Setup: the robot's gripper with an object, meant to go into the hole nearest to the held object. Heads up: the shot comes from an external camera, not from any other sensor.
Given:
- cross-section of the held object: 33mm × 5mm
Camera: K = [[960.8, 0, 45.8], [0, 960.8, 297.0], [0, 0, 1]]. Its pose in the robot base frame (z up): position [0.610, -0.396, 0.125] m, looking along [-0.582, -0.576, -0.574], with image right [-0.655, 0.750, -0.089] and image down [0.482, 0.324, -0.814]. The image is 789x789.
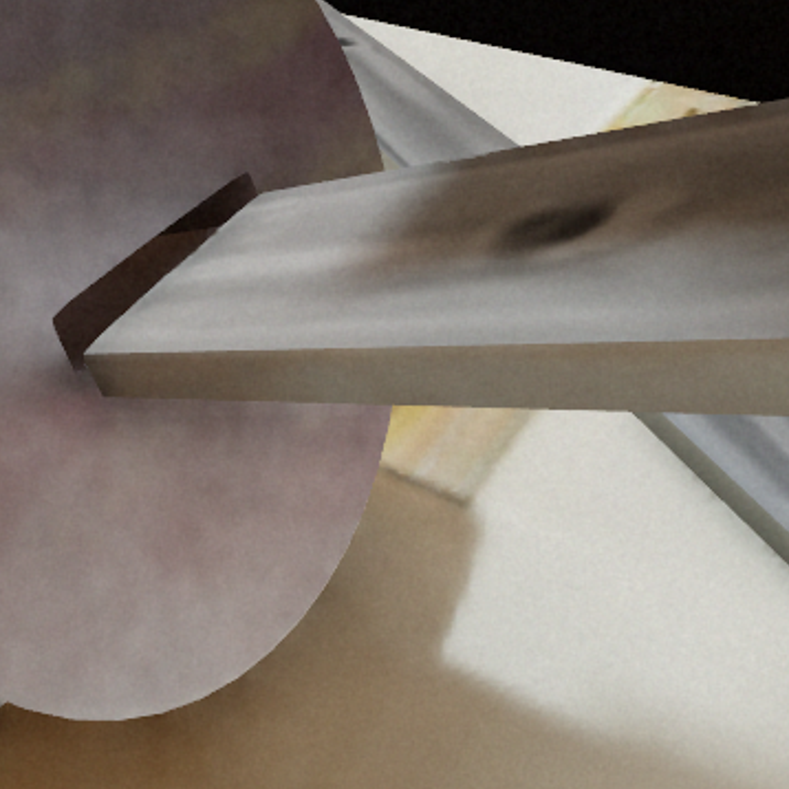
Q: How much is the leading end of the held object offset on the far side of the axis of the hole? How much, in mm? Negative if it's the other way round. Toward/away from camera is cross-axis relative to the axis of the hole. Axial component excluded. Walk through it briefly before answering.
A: Leading end at (189, 284), hole at (169, 262)
Gap along the axis ≈ 1.4 mm
Pushed straight in, it lands at (179, 285)
Its miss has a component of 6.7 px away from the camera
Scale that way ≈ 6.55 px/mm
Offset = 6.7 / 6.55 = 1.0 mm
=> 1.0
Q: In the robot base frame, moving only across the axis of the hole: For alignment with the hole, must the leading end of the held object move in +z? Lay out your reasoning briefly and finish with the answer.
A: Move down in the image ≈ -2.5 mm, along [0.40, 0.41, -0.82]
Move away from the camera ≈ -1.0 mm, along [-0.92, 0.18, -0.35]
z: -2.5 × -0.82 + -1.0 × -0.35 = 2.4 mm
=> yes
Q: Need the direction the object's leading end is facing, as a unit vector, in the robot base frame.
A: [-0.01, -0.90, -0.44]
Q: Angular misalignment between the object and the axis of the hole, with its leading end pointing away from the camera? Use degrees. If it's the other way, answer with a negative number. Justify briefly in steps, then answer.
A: Leading end at (189, 284)
30 mm back along its center line: (469, 257)
If it were straight, that would be at (470, 254)
The difference has a component of 1.2 px towards the camera
At about 6.13 px/mm, that's 1.2 / 6.13 = 0.2 mm
Its back end leans asin(0.2 / 30) = 0° that way
=> 0
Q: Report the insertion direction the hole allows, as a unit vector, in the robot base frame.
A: [0.00, -0.90, -0.44]
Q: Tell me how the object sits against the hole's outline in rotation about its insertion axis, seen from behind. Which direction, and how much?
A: Counterclockwise, 3 degrees
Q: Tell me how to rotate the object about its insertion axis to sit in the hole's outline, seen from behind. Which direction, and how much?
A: Clockwise, 3 degrees
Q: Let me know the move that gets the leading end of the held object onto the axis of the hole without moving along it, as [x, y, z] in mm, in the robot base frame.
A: [-0.1, -1.2, 2.4]
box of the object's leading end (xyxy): [80, 189, 278, 396]
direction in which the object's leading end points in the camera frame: [-0.63, 0.06, 0.77]
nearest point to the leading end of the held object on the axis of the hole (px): (179, 260)
